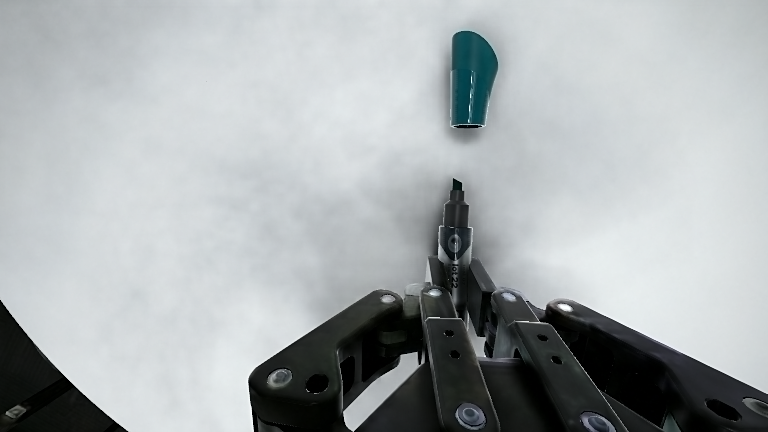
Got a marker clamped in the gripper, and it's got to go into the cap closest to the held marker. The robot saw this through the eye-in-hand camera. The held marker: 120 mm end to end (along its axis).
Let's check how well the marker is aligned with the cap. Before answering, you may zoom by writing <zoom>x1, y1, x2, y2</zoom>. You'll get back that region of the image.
<zoom>380, 70, 570, 260</zoom>
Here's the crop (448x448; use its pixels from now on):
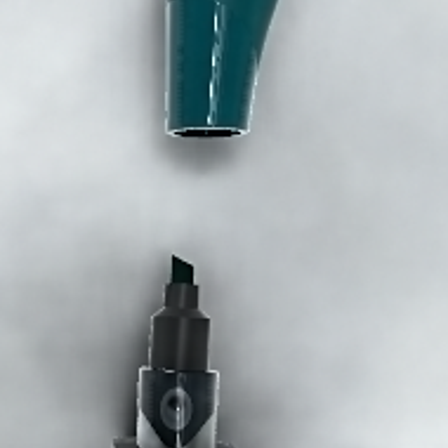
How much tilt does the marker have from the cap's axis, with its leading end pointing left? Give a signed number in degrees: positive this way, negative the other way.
1
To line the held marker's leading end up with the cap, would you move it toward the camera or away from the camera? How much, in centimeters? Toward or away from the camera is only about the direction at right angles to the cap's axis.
Unclear from this view: somewhere between 0.50 cm toward and 1.20 cm away. A closer look or another angle would help.
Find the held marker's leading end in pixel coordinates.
(179, 255)
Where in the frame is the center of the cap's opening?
(206, 133)
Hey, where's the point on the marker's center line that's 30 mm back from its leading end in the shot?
(173, 396)
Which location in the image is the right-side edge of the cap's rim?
(241, 132)
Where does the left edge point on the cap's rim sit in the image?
(172, 133)
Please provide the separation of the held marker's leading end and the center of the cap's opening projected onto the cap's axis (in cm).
2.51 cm
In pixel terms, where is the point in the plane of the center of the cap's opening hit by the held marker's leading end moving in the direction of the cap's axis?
(186, 134)
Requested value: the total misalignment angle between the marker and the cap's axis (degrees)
8°
